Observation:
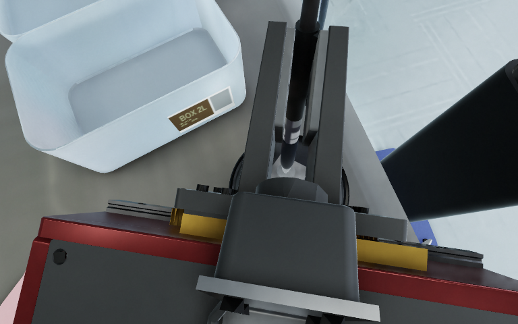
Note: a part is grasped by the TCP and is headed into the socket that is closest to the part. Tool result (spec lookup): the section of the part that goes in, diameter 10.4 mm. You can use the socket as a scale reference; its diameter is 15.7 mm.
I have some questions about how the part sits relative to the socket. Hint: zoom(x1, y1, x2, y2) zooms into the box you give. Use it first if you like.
zoom(240, 130, 340, 230)
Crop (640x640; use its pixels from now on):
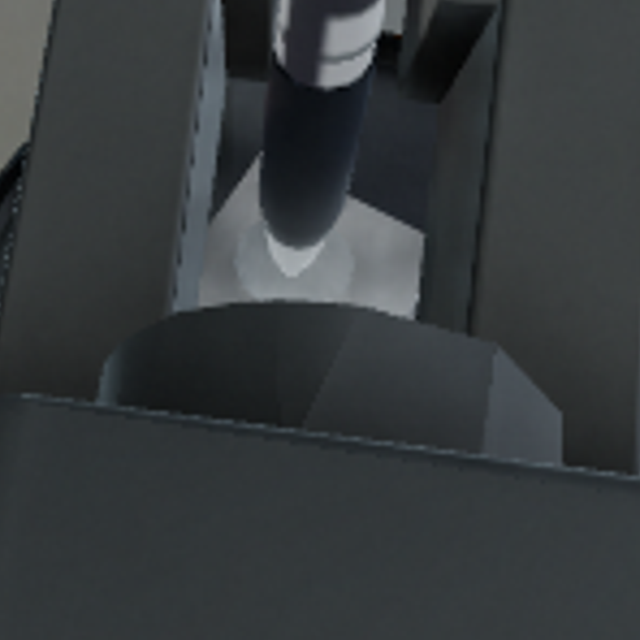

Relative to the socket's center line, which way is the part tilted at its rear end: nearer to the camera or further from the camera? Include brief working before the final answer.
Leading end at (290, 267)
50 mm back along its center line: (322, 58)
If it were straight, that would be at (328, 8)
The difference has a component of 47.3 px nearer to the camera
At about 7.39 px/mm, that's 47.3 / 7.39 = 6.4 mm
Its rear end leans asin(6.4 / 50) = 7° that way, so its leading end points further from the camera
So: Nearer

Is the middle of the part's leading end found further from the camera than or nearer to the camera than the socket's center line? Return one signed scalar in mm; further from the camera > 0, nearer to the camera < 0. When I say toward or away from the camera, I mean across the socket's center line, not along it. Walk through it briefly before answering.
Leading end at (290, 267), socket at (294, 261)
Gap along the axis ≈ 7.7 mm
Pushed straight in, it lands at (286, 298)
Its miss has a component of 37.8 px nearer to the camera
Scale that way ≈ 6.31 px/mm
Offset = 37.8 / 6.31 = 6.0 mm
So: -6.0
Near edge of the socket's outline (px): (286, 312)
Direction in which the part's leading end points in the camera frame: [0.03, 0.46, 0.89]
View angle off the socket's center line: 33 degrees
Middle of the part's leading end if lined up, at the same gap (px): (298, 230)
